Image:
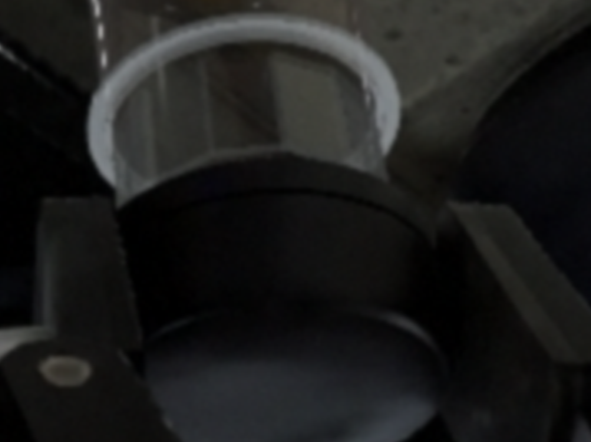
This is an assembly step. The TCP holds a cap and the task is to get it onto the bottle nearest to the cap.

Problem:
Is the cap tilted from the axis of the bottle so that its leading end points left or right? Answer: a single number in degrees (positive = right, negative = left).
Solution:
0
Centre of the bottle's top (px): (254, 231)
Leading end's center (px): (255, 257)
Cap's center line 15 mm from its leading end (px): (271, 374)
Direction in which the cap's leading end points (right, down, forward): [-0.01, -0.75, 0.66]
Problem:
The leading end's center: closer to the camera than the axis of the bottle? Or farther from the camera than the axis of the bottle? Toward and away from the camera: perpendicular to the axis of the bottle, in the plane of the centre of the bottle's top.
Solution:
Closer
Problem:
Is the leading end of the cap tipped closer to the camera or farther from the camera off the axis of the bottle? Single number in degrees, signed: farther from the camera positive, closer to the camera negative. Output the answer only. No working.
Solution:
-1
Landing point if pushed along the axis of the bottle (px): (247, 198)
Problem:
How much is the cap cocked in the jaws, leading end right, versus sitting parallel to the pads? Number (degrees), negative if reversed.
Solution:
0
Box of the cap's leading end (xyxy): [85, 153, 428, 346]
